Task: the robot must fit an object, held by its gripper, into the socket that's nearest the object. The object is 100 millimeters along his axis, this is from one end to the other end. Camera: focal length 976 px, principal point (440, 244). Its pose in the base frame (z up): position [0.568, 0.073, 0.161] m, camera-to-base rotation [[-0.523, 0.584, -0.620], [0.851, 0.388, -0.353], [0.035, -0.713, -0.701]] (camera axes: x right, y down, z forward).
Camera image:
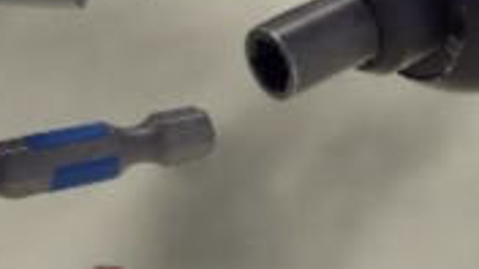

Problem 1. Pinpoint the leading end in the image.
(208, 131)
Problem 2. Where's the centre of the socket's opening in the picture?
(269, 65)
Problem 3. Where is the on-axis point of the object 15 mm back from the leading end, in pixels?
(92, 153)
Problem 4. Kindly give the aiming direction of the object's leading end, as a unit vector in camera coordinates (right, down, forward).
[0.83, -0.25, 0.50]
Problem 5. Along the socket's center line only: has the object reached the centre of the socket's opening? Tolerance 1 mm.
No
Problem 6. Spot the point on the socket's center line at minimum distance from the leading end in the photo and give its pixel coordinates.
(222, 88)
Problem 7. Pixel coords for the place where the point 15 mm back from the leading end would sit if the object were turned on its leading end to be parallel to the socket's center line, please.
(109, 181)
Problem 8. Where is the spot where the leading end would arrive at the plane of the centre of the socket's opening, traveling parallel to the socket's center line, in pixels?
(253, 108)
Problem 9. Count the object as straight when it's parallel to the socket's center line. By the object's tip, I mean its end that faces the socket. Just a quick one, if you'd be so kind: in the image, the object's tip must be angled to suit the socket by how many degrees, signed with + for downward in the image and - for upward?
-14.9°
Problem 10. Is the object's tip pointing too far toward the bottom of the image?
Yes
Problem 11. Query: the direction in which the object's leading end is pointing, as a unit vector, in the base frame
[-0.89, 0.43, -0.15]
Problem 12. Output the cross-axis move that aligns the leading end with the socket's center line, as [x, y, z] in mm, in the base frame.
[0.3, 4.0, 8.6]
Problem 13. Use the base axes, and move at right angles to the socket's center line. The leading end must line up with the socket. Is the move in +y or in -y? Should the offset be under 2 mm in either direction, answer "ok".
+y
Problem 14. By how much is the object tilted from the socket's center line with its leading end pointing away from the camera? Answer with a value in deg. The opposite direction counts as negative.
-8.1
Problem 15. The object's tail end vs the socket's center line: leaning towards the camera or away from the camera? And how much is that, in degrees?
8.1° away
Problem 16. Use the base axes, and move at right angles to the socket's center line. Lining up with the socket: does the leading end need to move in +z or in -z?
+z
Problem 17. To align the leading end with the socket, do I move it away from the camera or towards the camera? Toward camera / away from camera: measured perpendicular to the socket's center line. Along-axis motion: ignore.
Towards
